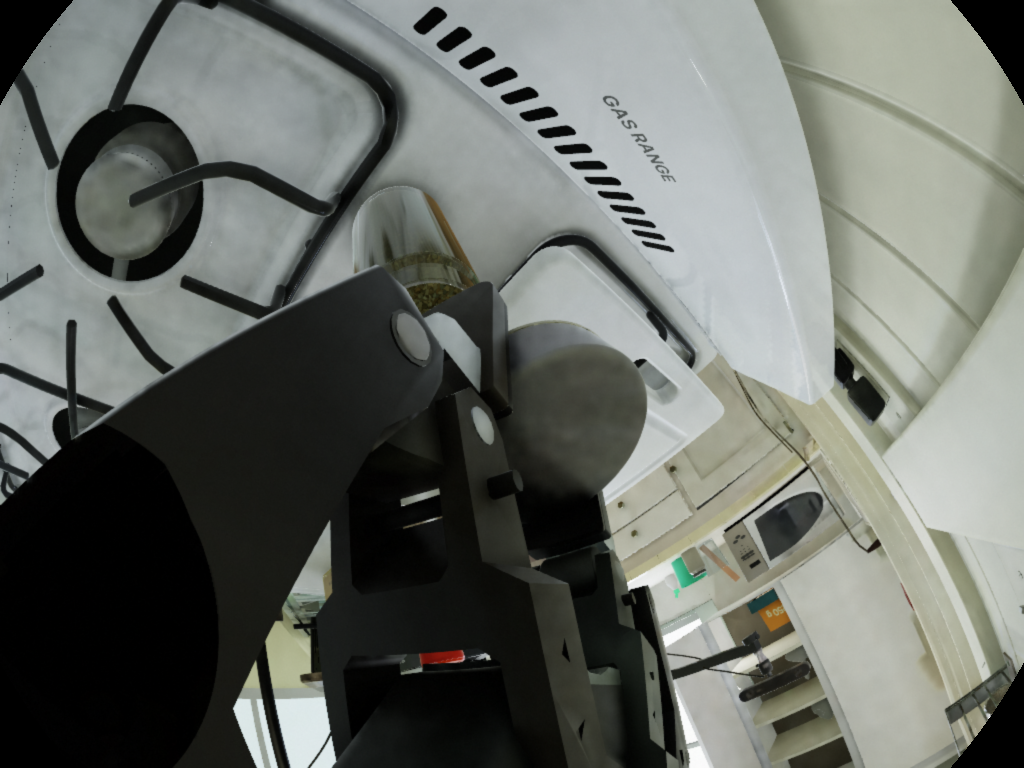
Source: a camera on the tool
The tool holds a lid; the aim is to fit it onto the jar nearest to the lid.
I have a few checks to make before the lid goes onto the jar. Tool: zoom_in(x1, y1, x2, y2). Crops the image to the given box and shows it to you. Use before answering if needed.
zoom_in(230, 60, 660, 490)
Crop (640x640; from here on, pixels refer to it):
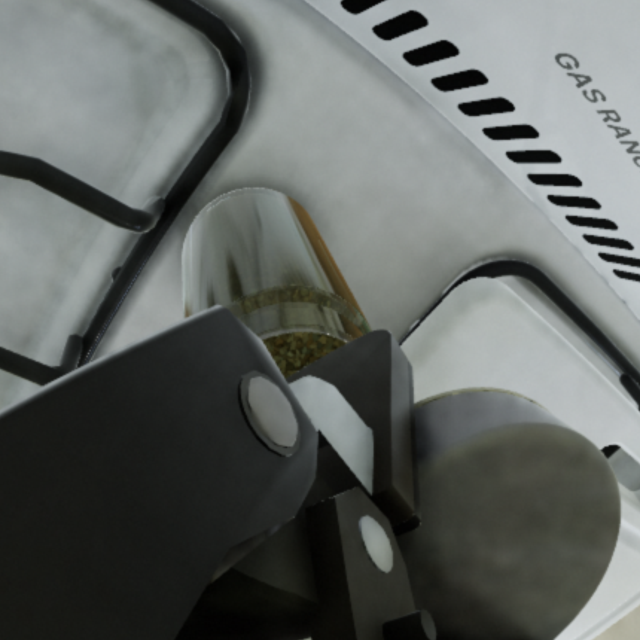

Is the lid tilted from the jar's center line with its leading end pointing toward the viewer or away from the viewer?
away

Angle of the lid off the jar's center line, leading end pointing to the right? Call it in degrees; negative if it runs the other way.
-8

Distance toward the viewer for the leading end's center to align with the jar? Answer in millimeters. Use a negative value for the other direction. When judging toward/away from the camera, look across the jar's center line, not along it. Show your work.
Leading end at [454, 526], jar at [293, 408]
Gap along the axis ≈ 45.9 mm
Pushed straight on, it lands at [372, 359]
Its miss has a component of 16.5 px toward the viewer
Scale that way ≈ 3.73 px/mm
Offset = 16.5 / 3.73 = 4.4 mm
Answer: -4.4

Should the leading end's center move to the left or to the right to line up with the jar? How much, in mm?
18.9 mm left

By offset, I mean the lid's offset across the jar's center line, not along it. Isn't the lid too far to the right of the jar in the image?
Yes
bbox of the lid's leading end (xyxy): [311, 385, 573, 638]
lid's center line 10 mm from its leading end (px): [485, 562]
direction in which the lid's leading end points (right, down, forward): [-0.40, -0.46, 0.79]
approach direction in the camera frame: [-0.33, -0.70, 0.64]
